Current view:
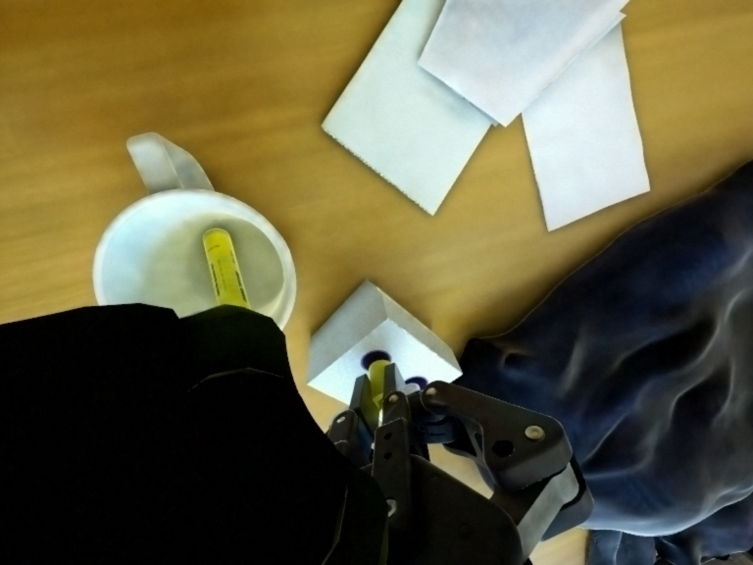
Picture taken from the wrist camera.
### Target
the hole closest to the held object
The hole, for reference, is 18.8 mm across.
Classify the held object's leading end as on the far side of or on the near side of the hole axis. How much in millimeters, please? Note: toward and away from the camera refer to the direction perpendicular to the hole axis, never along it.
2 mm to the far side

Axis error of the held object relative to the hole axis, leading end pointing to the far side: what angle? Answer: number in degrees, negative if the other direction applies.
0

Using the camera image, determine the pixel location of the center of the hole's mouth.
(376,361)

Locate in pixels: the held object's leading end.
(380,368)

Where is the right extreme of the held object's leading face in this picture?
(392,366)

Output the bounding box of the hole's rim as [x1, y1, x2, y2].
[362, 351, 389, 370]

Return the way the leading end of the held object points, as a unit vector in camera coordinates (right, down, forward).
[-0.12, -0.53, 0.84]

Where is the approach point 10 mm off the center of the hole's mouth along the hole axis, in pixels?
(378,373)

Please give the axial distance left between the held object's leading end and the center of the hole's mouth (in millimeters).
5

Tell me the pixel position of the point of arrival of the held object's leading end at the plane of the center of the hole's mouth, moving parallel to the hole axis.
(379,362)
